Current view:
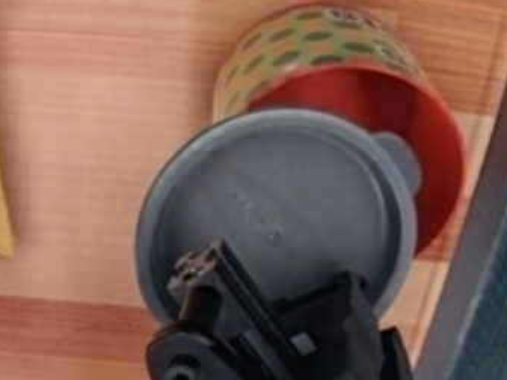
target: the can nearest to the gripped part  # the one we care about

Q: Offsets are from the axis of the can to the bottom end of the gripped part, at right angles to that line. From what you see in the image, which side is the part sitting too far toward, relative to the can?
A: The left
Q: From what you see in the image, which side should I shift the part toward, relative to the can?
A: The right
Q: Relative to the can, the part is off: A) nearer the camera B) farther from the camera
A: B
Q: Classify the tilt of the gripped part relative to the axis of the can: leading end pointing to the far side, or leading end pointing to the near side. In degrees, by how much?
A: Far side, 9 deg
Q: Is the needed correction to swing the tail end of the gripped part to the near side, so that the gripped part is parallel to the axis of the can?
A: No
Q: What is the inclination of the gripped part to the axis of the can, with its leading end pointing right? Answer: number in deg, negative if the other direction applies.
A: -11
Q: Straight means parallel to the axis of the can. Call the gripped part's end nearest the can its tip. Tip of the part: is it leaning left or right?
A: Left.
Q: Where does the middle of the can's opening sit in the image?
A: (342, 185)
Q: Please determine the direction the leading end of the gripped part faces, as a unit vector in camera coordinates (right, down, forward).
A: [-0.23, -0.40, 0.89]
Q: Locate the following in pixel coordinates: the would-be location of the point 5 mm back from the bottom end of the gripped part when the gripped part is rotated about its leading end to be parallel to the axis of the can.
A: (276, 252)
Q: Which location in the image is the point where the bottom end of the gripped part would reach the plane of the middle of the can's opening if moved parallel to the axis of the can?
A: (271, 211)
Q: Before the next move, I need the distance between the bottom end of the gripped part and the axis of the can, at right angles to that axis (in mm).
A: 19 mm
